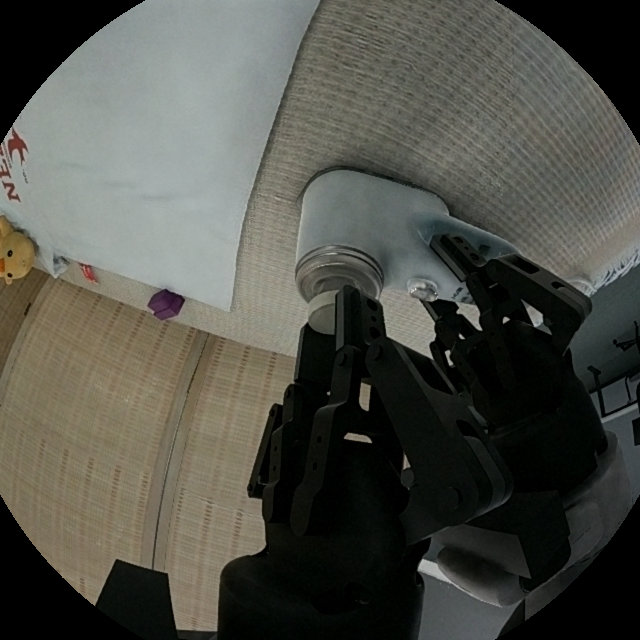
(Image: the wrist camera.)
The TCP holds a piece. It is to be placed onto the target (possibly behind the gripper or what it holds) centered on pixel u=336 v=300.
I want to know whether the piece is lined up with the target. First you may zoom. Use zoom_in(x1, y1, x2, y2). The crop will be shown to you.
zoom_in(290, 260, 390, 360)
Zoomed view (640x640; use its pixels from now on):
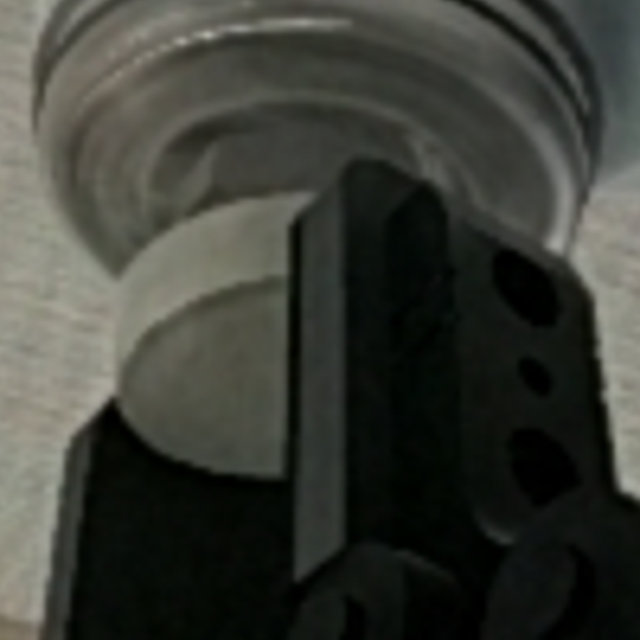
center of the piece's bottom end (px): (284, 308)
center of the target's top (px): (299, 260)
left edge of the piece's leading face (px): (111, 314)
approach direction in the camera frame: [0.14, -0.84, 0.53]
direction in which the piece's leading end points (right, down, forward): [-0.06, -0.82, 0.57]
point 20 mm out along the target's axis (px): (275, 447)
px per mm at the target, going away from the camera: 6.6
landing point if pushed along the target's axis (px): (293, 240)
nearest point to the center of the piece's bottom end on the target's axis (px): (290, 327)
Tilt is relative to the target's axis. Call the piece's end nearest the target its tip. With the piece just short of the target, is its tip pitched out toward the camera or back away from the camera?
Back away from the camera
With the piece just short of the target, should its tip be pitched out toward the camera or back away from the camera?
Out toward the camera
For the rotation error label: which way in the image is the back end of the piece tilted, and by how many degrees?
Right, 11°
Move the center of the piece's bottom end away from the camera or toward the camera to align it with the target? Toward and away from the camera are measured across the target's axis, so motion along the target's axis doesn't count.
away
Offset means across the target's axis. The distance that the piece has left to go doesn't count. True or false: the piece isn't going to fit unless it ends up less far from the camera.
False
